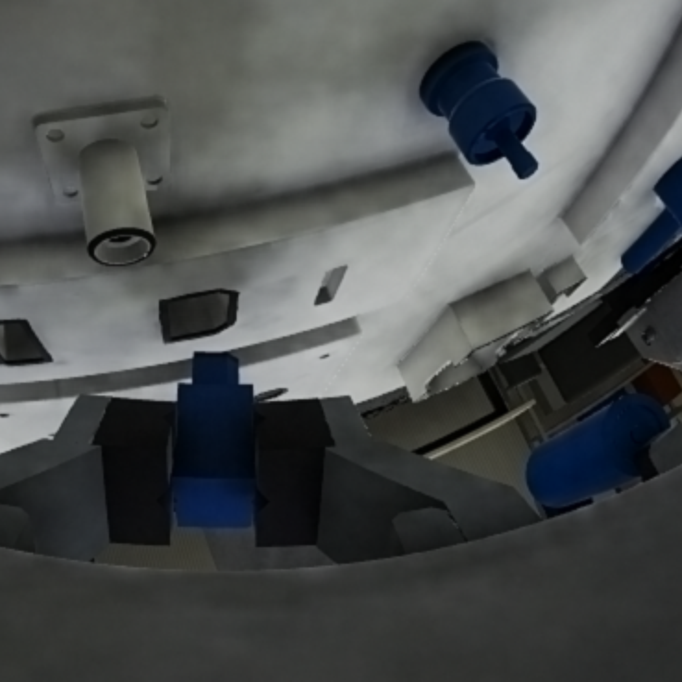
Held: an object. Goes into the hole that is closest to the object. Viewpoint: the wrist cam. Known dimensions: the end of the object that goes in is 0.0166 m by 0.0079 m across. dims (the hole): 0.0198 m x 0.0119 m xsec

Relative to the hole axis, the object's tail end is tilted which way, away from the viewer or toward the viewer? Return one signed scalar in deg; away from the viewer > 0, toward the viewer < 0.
-21
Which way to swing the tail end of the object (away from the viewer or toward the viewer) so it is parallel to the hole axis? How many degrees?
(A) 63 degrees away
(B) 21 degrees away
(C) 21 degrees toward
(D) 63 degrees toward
B
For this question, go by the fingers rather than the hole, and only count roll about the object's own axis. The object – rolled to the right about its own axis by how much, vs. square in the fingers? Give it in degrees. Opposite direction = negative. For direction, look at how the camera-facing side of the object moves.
0
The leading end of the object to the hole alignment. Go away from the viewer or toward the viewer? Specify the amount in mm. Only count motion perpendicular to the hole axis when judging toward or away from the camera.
0 mm
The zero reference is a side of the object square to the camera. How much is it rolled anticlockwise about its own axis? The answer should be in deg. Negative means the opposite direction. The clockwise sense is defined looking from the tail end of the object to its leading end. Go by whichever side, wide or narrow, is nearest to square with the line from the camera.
0
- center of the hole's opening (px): (199, 317)
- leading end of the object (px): (216, 378)
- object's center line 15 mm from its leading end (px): (215, 446)
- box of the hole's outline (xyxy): [167, 293, 230, 340]
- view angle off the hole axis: 67 degrees
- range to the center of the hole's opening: 11.4 cm
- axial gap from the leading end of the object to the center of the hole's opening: 13 mm
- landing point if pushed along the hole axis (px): (199, 318)
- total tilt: 25 degrees
